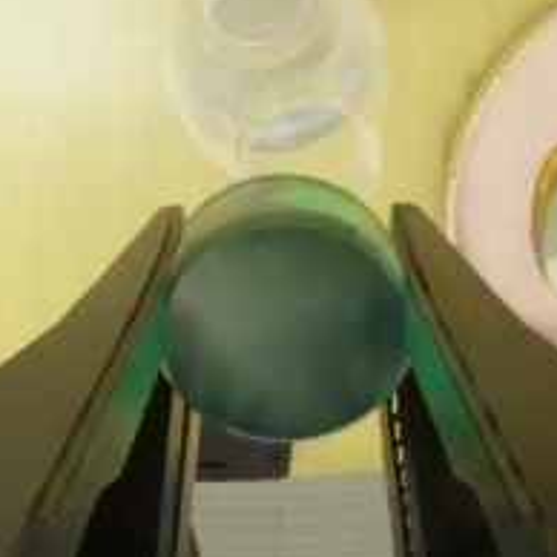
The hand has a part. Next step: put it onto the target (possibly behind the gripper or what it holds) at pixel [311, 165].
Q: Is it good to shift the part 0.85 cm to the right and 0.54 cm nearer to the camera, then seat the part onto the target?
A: Not yet. Tilt the part's back end 12.1° further from the camera, pivoting on its leading end. Then make that move, and slide it straight on.

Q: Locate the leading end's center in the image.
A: [283, 285]

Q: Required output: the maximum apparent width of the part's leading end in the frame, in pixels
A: 234

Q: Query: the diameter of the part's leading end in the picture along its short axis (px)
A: 213

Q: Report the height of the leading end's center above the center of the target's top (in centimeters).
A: 2.65

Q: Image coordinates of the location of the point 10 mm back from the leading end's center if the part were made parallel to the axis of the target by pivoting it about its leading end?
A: [290, 326]

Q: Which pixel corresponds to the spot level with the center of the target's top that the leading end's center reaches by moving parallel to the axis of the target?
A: [269, 206]
